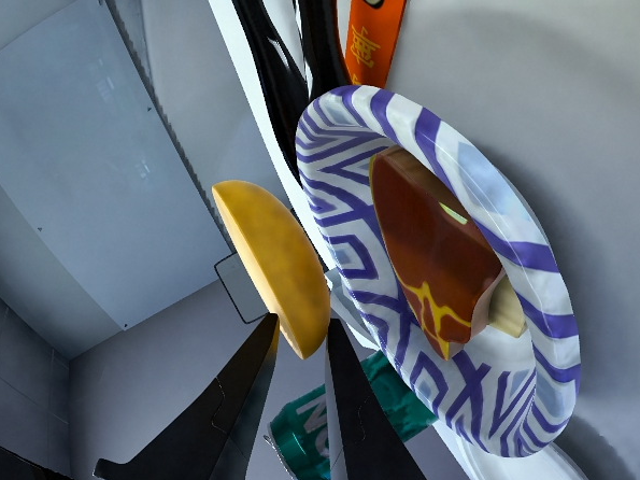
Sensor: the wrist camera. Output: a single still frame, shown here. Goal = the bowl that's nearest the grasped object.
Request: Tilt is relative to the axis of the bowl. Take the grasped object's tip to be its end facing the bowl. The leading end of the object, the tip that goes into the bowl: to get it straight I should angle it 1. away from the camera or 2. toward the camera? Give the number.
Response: 2

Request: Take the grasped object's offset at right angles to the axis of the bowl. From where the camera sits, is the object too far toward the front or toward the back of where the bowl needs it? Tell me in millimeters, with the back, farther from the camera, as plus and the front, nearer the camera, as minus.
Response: +8 mm

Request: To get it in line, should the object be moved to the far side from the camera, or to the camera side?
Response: To the camera side, 8 mm.

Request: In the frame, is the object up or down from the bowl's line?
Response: It's up from the line in the frame.

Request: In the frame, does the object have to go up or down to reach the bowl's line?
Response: It has to go down in the frame.
